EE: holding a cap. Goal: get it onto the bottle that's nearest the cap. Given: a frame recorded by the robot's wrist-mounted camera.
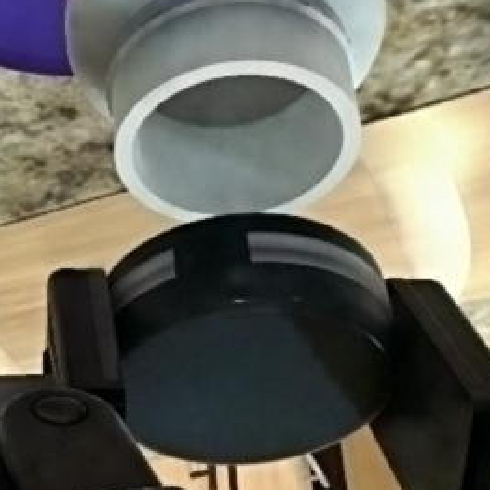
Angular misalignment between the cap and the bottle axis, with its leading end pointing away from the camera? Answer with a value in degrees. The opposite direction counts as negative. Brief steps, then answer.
Leading end at (237, 306)
10 mm back along its center line: (245, 367)
If it were straight, that would be at (243, 369)
The difference has a component of 1.7 px closer to the camera
At about 4.07 px/mm, that's 1.7 / 4.07 = 0.4 mm
Its back end leans asin(0.4 / 10) = 2° that way, so its leading end points farther from the camera
Answer: 2
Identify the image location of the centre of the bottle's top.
(236, 149)
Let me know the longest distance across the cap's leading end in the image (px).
293
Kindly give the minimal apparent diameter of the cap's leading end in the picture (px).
173
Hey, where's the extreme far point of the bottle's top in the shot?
(243, 225)
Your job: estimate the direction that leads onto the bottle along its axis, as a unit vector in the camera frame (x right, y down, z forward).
[0.02, -0.80, 0.59]
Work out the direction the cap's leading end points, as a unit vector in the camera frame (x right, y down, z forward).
[0.01, -0.78, 0.63]
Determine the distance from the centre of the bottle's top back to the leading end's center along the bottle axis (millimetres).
28.4
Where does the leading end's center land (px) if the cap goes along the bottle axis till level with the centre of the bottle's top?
(221, 149)
